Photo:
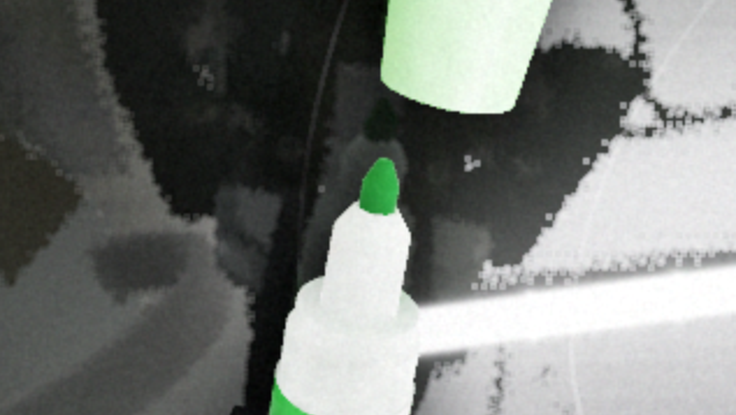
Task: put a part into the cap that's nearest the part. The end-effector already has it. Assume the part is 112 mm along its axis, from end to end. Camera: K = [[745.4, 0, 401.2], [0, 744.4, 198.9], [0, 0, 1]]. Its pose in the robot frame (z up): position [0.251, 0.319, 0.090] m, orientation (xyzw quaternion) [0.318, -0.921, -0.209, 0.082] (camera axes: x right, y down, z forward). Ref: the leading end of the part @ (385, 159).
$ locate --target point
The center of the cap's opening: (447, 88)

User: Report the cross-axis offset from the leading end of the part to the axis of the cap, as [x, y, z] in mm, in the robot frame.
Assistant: [-4.7, -2.4, -1.5]
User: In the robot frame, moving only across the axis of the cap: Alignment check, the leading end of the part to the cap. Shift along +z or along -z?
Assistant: -z
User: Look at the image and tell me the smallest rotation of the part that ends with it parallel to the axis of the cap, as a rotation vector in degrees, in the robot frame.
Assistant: [-4, -2, -1]
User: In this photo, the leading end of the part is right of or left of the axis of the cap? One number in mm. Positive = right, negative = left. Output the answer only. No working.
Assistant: -5.1
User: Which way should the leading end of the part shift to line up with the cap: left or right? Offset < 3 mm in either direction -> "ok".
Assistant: right
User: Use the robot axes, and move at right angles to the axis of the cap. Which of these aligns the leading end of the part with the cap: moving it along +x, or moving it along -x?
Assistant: -x
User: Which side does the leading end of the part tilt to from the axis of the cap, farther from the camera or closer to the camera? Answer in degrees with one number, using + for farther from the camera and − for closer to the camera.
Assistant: +4
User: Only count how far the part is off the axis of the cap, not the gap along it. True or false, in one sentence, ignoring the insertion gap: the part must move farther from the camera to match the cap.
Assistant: True, it must move farther from the camera.
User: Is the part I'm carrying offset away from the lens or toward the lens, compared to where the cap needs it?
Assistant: It's offset toward the lens.
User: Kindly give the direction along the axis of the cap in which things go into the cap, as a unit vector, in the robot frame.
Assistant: [0.46, -0.89, 0.00]
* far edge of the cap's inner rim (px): (449, 72)
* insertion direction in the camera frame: [0.19, -0.88, -0.42]
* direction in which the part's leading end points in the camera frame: [0.18, -0.91, -0.36]
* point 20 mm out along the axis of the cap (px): (411, 242)
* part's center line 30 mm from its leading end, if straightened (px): (343, 366)
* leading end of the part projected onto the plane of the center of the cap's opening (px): (400, 83)
